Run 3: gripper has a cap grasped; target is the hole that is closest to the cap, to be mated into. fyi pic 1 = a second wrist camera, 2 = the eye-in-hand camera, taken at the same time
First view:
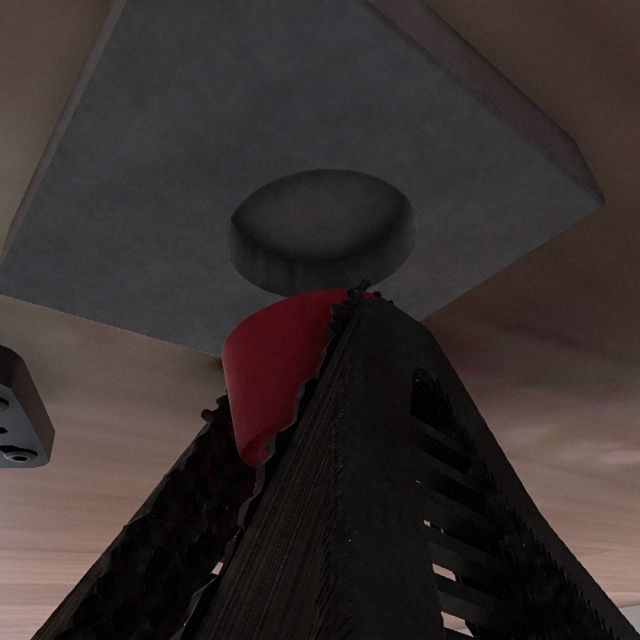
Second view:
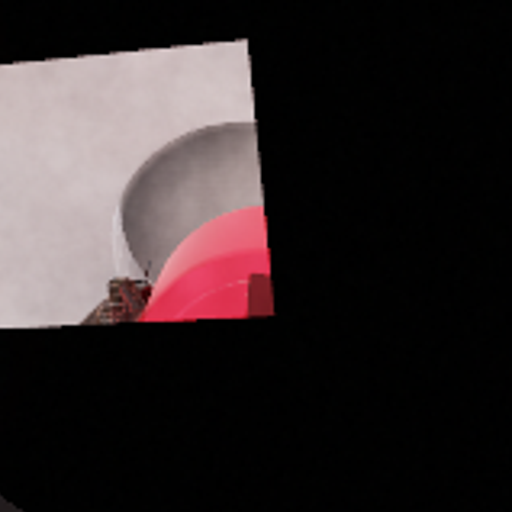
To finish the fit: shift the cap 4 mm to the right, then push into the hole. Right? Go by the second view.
No. That move goes the wrong way. Swing the cap's rear end 4 deg to the right and 9 deg away from the viewer, pivoting on its leading end. Shift the cap 4 mm to the left. Then slide it straight in.
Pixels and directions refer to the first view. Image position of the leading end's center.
[310, 339]
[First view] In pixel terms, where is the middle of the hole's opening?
[322, 243]
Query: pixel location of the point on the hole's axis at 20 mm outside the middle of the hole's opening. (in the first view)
[331, 329]
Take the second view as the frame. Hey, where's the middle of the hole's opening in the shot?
[243, 245]
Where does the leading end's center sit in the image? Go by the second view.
[277, 326]
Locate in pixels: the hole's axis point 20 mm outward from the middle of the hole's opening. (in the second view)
[243, 316]
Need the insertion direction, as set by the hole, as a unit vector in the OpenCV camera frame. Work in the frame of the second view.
[0.11, -0.33, 0.94]
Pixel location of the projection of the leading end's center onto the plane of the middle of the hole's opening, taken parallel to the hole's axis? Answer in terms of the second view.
[272, 252]
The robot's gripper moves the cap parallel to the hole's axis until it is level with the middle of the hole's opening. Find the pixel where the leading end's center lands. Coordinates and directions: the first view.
[303, 251]
